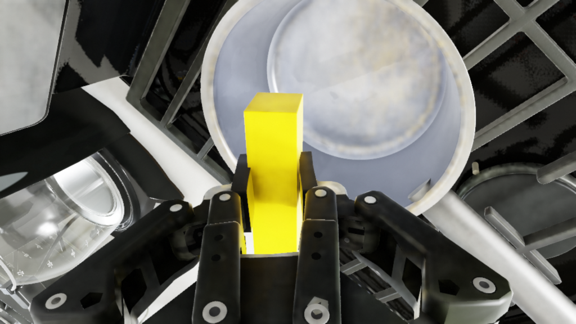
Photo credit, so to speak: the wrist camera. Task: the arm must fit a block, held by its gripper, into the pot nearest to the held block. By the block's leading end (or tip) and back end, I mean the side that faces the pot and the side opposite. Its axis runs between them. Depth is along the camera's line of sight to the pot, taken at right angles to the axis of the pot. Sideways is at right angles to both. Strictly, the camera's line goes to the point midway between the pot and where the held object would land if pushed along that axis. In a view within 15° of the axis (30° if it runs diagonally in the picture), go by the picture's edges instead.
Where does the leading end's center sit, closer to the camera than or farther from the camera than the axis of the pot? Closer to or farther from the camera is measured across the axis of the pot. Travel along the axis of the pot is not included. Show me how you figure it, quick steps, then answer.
Leading end at (281, 164), pot at (320, 127)
Gap along the axis ≈ 22.7 mm
Pushed straight in, it lands at (296, 144)
Its miss has a component of 27.8 px farther from the camera
Scale that way ≈ 1.4 px/mm
Offset = 27.8 / 1.4 = 19.9 mm
So: farther
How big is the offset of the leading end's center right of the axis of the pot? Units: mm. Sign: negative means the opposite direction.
-5.8
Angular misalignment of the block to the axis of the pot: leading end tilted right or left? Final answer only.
left
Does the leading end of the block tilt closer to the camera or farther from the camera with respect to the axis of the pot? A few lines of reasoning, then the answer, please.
If it were straight, the block would be seen about 42° from end-on
It's seen about 30° from end-on
Its back end leans 42 - 30 = 12° closer to the camera, so its leading end points farther from the camera
So: farther
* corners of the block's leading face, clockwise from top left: (257, 92), (303, 93), (301, 225), (264, 222)
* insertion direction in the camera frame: [0.38, -0.53, 0.76]
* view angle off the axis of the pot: 33 degrees
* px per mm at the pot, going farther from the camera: 1.5
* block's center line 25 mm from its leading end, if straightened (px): (262, 191)
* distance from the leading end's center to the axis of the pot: 20.7 mm
